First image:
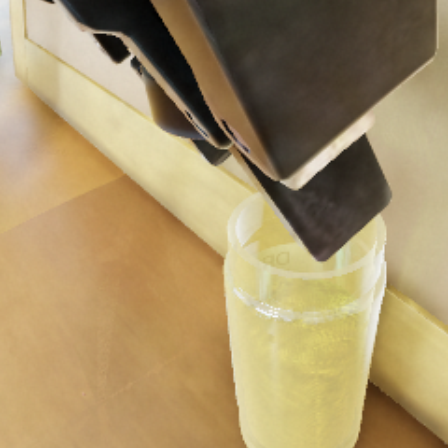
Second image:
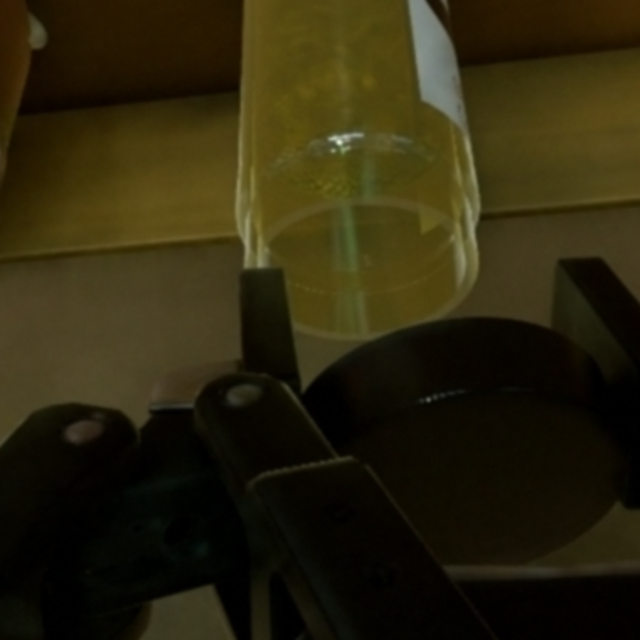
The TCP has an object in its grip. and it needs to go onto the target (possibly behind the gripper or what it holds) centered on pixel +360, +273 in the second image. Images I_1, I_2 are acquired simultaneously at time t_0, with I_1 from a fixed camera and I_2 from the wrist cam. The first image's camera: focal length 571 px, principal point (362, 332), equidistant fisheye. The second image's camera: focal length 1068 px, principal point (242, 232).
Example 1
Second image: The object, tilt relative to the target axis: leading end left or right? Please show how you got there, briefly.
Leading end at (445, 423)
10 mm back along its center line: (460, 484)
If it were straight, that would be at (453, 489)
The difference has a component of 7.7 px right
At about 7.67 px/mm, that's 7.7 / 7.67 = 1.0 mm
Its back end leans asin(1.0 / 10) = 6° that way, so its leading end points left
Answer: Left
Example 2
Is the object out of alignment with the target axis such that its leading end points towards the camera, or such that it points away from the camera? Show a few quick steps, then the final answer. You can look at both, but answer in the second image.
If it were straight, the object would be seen about 60° from end-on
It's seen about 55° from end-on
Its back end leans 60 - 55 = 5° towards the camera, so its leading end points away from the camera
Answer: Away
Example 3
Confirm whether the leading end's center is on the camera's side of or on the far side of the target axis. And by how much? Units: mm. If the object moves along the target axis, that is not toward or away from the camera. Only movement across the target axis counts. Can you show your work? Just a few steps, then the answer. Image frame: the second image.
The second image: leading end at (445, 423), target at (360, 273)
The first image: leading end at (254, 91), target at (307, 225)
Let g be the gap along the axis, d the offset away from the second image's camera, and s the offset to the right in the second image
s ≈ 10.6 mm
In the second image it looks 21.4 mm out along the axis: 0.79 g + 0.62 d - 0.02 s = 21.4
In the first image it looks -12.7 mm across the axis (right is positive): 0.73 d - 0.68 s = -12.7
Solving: g = 33.3 mm, d = -7.5 mm
Answer: Camera's side, 7.5 mm
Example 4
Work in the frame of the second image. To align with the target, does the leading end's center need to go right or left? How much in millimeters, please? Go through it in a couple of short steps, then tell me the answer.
Leading end at (445, 423), target at (360, 273)
Gap along the axis ≈ 33.4 mm
Pushed straight on, it lands at (423, 239)
Its miss has a component of 65.7 px right
Scale that way ≈ 6.21 px/mm
Offset = 65.7 / 6.21 = 10.6 mm
Answer: Left, 10.6 mm
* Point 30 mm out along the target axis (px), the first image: (313, 113)
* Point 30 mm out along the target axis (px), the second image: (371, 433)
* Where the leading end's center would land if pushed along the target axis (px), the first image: (255, 217)
